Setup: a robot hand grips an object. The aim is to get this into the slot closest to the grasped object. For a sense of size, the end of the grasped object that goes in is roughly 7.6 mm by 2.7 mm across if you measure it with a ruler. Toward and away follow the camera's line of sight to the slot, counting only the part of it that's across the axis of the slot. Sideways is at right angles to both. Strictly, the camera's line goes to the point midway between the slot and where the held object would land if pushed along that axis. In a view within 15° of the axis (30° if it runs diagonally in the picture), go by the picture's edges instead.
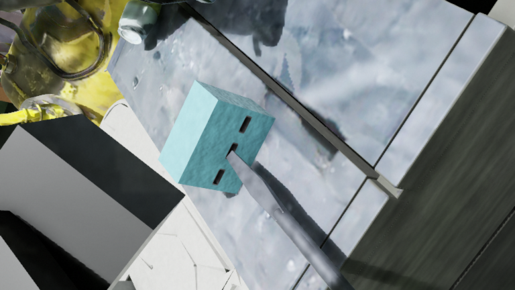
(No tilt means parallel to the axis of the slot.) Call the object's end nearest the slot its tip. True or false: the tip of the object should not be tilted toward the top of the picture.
True
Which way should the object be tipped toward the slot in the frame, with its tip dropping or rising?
dropping
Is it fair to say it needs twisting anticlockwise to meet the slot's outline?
Yes
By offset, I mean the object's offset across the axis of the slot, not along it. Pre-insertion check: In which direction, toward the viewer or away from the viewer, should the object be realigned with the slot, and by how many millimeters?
Away from the viewer, 2.4 mm
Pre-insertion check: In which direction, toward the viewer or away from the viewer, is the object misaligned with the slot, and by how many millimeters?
Toward the viewer, 2.4 mm
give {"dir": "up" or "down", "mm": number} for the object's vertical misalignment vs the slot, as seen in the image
{"dir": "down", "mm": 1.8}
